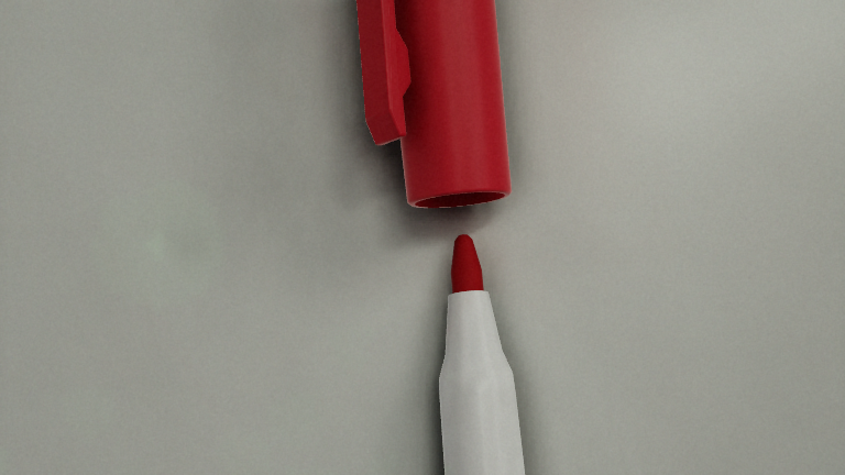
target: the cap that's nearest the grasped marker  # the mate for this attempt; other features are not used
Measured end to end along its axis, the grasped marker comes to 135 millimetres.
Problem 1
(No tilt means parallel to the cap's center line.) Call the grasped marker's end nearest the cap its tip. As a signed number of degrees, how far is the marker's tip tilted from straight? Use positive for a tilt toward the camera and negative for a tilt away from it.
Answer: -7°

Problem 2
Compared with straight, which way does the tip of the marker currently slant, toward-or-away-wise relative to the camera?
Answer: Away from the camera

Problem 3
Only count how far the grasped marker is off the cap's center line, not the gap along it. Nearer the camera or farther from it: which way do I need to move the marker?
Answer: Nearer the camera.

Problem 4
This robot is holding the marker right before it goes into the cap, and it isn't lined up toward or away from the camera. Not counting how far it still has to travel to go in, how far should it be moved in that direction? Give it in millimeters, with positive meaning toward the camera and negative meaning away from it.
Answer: +5.6 mm

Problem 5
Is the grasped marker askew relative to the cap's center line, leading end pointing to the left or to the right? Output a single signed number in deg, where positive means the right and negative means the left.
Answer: 1

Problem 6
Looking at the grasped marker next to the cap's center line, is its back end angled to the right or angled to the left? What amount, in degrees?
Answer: 1° left

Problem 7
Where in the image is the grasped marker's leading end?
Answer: x=462, y=234

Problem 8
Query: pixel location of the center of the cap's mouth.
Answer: x=459, y=199

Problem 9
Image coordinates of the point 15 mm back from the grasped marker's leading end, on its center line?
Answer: x=475, y=371

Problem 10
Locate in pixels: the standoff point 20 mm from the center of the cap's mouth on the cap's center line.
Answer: x=479, y=393

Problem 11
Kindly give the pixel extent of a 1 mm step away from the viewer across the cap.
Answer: 1.3

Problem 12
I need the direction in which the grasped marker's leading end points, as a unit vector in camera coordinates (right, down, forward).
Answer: [-0.08, -0.97, 0.22]

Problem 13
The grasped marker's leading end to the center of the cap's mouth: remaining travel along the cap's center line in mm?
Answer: 3.0 mm

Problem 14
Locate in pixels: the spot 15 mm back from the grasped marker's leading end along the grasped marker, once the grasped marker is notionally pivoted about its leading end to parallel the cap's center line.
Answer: x=477, y=372

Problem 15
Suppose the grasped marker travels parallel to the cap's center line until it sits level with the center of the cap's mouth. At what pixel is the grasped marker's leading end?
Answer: x=460, y=206
